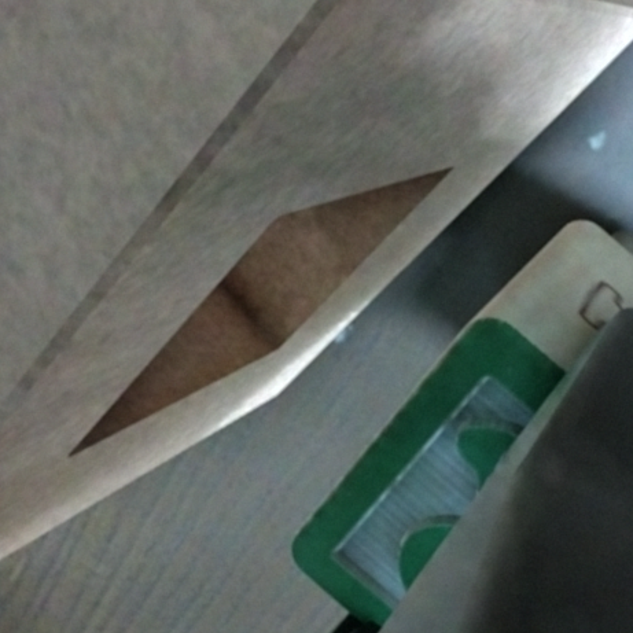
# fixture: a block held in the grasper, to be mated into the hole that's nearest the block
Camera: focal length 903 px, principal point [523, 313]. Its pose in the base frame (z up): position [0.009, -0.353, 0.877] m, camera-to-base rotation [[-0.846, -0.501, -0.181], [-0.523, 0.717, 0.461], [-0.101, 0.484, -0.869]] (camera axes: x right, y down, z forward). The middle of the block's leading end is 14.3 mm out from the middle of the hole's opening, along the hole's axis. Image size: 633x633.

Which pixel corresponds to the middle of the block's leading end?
[441, 367]
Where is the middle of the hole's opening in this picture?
[277, 299]
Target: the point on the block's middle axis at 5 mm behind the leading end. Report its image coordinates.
[483, 403]
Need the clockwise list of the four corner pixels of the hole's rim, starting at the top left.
[276, 216], [456, 165], [278, 349], [62, 461]
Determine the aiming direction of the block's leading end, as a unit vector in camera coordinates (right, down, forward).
[-0.76, -0.65, 0.00]
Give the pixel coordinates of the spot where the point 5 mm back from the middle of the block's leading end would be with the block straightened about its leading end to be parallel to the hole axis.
[477, 408]
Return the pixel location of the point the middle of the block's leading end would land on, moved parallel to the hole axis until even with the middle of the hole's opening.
[338, 248]
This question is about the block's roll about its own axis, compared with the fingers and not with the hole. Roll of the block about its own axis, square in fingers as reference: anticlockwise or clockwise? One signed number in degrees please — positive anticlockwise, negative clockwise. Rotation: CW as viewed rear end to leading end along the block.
+0.6
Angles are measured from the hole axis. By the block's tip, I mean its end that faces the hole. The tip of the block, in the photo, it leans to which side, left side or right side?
left
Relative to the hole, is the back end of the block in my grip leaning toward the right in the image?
Yes
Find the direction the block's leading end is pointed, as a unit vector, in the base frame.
[0.97, -0.07, -0.24]
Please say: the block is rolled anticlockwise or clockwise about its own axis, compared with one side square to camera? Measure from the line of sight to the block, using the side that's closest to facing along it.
anticlockwise
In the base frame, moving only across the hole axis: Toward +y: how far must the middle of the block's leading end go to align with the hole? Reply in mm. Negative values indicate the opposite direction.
+6
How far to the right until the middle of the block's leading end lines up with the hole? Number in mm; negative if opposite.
-7
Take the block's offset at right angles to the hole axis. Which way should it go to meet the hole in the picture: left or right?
Left
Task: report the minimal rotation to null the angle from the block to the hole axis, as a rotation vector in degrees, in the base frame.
[-1, 5, -7]
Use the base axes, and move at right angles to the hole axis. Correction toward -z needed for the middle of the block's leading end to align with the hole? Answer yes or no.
no
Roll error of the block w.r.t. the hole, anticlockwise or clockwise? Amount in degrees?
anticlockwise, 1.1°
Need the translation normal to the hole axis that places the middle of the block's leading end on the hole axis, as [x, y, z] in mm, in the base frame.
[2.3, 5.9, 3.3]
